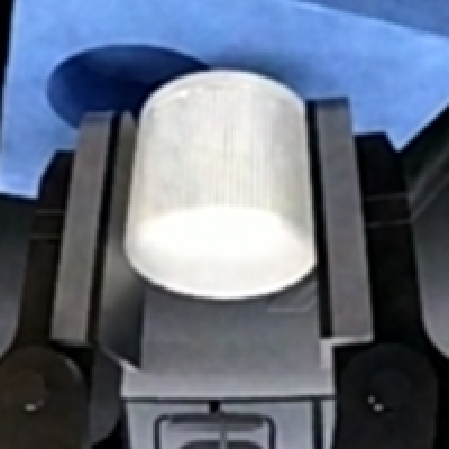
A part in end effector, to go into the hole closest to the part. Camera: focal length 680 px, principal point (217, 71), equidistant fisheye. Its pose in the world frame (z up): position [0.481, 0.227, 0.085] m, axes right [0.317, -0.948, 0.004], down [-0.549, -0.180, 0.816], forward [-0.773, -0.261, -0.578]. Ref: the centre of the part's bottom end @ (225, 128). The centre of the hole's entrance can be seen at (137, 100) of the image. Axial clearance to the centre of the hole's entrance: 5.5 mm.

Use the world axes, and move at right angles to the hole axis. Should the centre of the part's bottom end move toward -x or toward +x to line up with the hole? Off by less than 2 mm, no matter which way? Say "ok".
-x

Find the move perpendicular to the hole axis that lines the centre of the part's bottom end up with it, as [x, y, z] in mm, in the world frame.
[-4.6, 14.6, 0.0]

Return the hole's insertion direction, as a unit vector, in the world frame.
[0.00, 0.00, -1.00]

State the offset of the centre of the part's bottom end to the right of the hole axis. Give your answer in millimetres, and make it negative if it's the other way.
15.3

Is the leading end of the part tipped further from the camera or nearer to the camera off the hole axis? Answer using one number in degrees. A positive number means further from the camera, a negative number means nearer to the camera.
7

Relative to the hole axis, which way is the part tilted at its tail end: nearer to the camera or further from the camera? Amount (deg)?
7° nearer

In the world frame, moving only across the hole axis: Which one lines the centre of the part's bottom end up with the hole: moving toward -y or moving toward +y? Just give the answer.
+y

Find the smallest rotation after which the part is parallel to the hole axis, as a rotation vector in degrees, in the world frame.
[4, -6, 0]
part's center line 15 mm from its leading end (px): (223, 203)
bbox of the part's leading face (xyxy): [140, 69, 310, 176]
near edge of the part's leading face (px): (232, 70)
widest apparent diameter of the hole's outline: 184 px
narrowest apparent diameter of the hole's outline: 100 px
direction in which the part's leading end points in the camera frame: [0.03, -0.73, 0.68]
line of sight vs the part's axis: 52°
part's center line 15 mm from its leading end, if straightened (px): (226, 209)
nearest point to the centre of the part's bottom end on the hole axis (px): (135, 127)
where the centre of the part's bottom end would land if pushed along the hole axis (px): (225, 101)
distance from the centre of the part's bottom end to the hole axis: 15.3 mm
